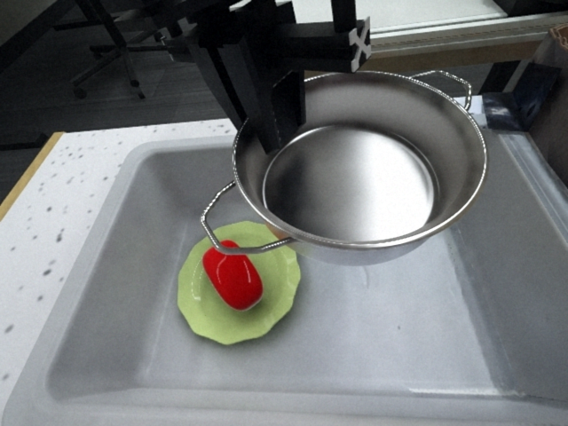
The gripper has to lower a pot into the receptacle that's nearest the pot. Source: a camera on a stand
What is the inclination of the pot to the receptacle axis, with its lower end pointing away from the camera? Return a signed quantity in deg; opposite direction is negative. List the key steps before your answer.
If it were straight, the pot would be seen about 39° from end-on
It's seen about 39° from end-on
Its tail end leans 39 - 39 = 0°
So: 0
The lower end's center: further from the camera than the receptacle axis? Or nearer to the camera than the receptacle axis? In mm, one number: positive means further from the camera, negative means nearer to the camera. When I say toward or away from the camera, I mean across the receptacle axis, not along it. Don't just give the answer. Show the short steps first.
Lower end at (344, 183), receptacle at (307, 236)
Gap along the axis ≈ 29.6 mm
Pushed straight in, it lands at (341, 216)
Its miss has a component of 20.0 px further from the camera
Scale that way ≈ 1.55 px/mm
Offset = 20.0 / 1.55 = 12.9 mm
So: 12.9
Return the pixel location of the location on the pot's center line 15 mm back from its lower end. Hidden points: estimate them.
(347, 161)
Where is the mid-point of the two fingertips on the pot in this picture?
(277, 138)
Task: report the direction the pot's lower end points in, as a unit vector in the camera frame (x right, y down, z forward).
[0.13, 0.54, 0.83]
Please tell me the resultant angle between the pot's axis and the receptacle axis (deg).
0
